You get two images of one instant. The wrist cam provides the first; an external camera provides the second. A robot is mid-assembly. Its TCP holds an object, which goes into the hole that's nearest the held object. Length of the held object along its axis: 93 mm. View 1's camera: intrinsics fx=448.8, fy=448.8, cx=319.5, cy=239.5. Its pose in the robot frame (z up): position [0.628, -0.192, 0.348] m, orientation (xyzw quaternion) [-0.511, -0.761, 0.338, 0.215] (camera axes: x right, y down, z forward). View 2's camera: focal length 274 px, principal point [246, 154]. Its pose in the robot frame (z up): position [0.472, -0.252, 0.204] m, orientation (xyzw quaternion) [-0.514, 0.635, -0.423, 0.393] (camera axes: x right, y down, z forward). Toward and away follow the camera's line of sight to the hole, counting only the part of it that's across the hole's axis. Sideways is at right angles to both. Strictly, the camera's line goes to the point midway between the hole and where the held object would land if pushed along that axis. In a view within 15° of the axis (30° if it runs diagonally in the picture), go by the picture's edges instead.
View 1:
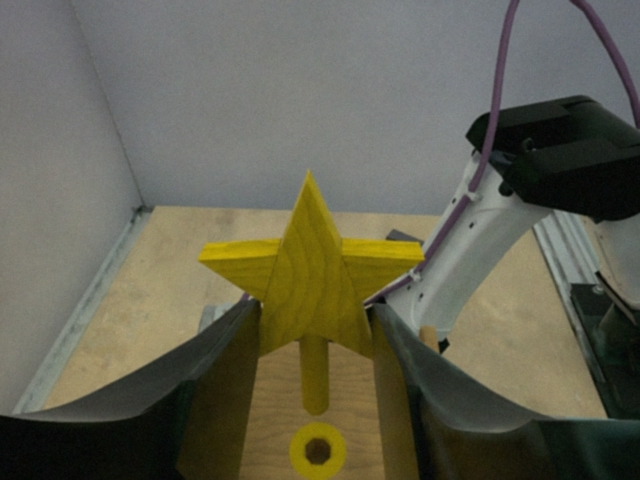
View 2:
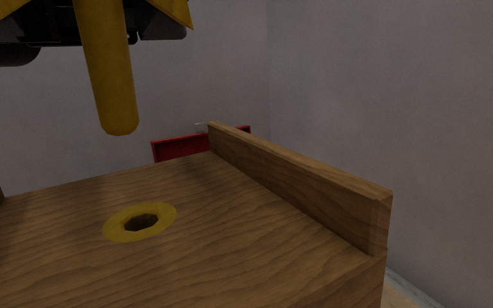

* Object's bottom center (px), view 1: [316, 407]
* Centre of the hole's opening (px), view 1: [317, 450]
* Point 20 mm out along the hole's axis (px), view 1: [316, 429]
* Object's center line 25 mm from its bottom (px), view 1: [314, 357]
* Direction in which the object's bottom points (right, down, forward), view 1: [0.02, 0.89, 0.47]
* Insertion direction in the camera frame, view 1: [0.02, 0.73, 0.68]
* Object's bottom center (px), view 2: [121, 130]
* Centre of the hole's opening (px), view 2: [140, 219]
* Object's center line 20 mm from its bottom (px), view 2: [108, 60]
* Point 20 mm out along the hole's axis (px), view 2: [128, 165]
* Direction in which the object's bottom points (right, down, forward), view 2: [-0.08, 0.84, 0.53]
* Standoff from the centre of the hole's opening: 32 mm
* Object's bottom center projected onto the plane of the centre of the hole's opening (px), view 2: [142, 223]
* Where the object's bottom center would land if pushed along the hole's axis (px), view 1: [318, 443]
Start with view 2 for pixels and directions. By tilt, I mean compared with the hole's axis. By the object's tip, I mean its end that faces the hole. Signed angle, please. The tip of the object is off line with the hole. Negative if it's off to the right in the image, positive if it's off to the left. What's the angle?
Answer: 2°
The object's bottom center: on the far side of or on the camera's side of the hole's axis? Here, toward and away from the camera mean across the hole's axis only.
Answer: Camera's side
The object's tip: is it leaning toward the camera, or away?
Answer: away
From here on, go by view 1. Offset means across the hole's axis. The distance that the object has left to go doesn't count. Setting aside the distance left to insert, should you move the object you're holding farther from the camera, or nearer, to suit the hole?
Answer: Nearer
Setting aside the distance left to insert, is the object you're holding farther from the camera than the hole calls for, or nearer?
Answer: Farther
